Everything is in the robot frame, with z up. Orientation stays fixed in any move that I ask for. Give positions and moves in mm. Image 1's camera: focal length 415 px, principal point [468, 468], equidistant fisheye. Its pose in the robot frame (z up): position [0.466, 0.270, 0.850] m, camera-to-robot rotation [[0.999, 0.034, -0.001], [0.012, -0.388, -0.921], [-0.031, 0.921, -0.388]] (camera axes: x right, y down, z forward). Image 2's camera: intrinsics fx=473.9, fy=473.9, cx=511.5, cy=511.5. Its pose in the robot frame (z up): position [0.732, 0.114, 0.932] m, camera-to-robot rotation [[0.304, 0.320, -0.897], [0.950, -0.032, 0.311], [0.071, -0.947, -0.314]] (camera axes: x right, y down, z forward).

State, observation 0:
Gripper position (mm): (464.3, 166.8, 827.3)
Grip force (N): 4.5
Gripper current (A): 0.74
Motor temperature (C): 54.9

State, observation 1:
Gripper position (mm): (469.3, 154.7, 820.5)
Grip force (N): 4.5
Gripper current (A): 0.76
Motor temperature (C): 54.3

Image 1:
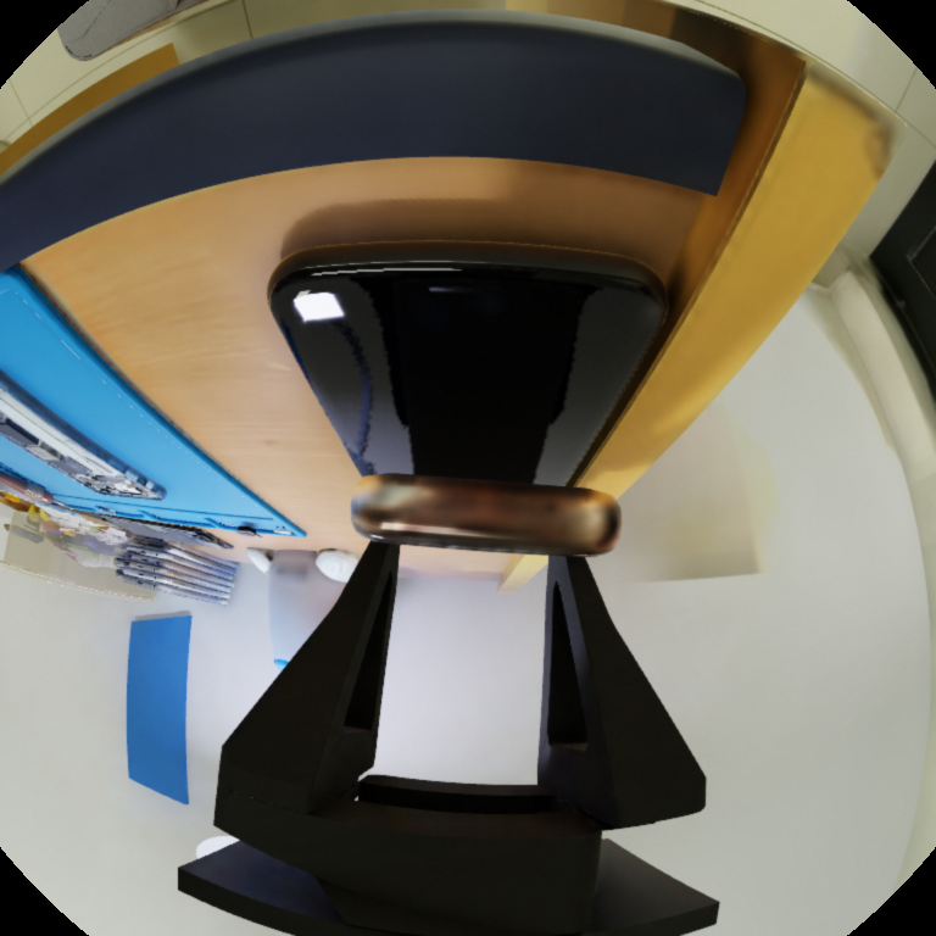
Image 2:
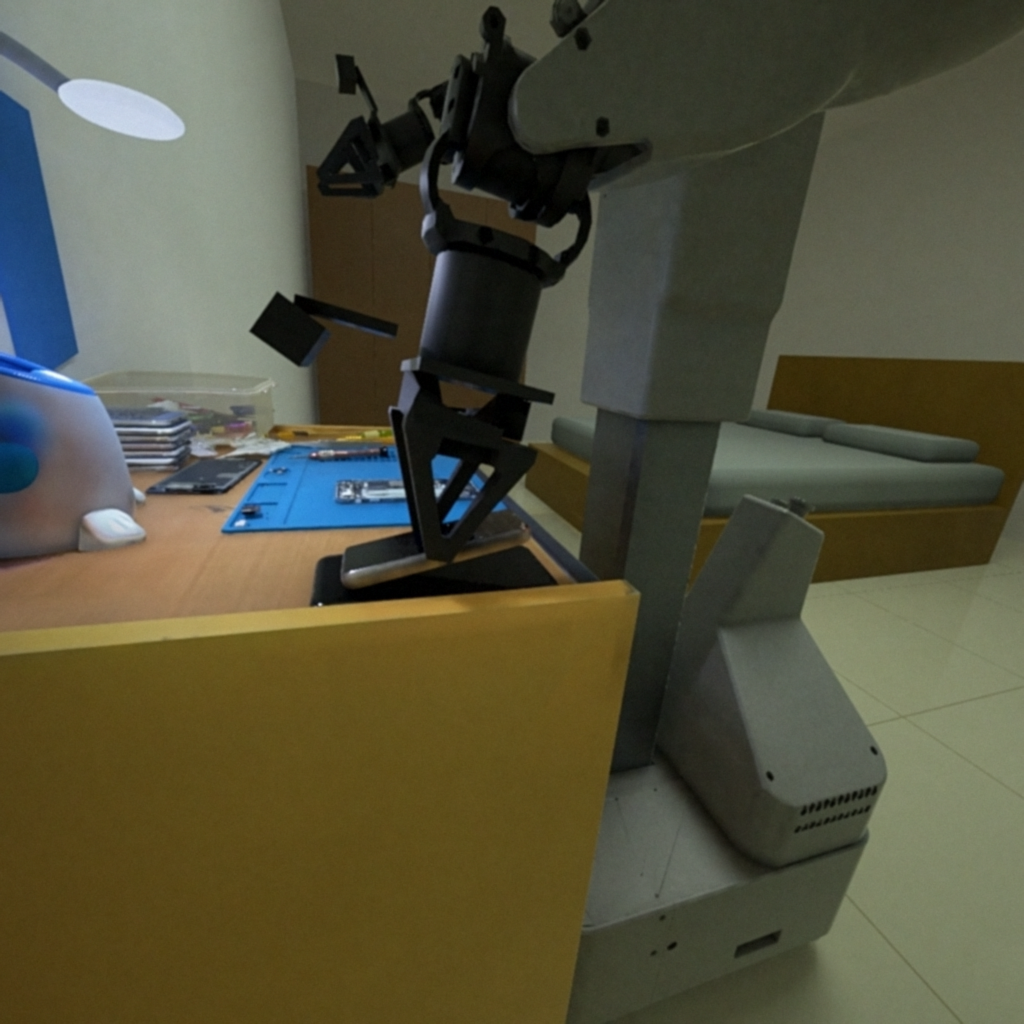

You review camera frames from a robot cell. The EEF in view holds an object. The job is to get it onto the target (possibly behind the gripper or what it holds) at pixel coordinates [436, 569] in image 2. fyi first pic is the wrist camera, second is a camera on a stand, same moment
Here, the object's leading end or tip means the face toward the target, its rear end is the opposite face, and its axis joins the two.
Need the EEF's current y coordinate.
154.7
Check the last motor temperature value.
54.3 C
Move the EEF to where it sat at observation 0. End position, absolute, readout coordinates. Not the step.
(464.3, 166.8, 827.3)
